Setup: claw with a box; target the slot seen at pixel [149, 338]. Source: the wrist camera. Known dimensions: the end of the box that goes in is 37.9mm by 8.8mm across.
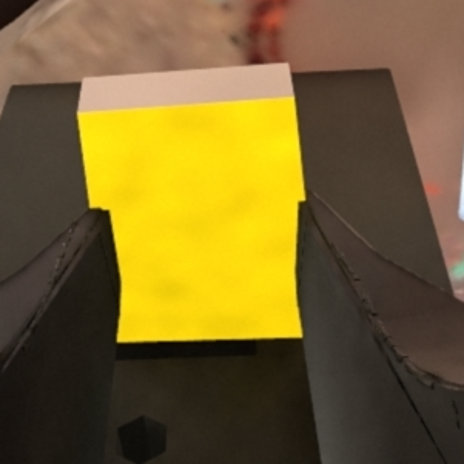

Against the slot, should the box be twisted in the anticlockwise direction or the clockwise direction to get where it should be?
clockwise
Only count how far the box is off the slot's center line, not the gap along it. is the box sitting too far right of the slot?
yes
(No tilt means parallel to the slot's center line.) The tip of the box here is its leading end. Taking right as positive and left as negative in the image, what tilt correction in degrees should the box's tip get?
3°
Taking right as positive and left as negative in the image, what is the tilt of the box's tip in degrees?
-3°
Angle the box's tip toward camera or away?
toward
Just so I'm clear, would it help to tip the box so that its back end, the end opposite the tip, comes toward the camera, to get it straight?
No
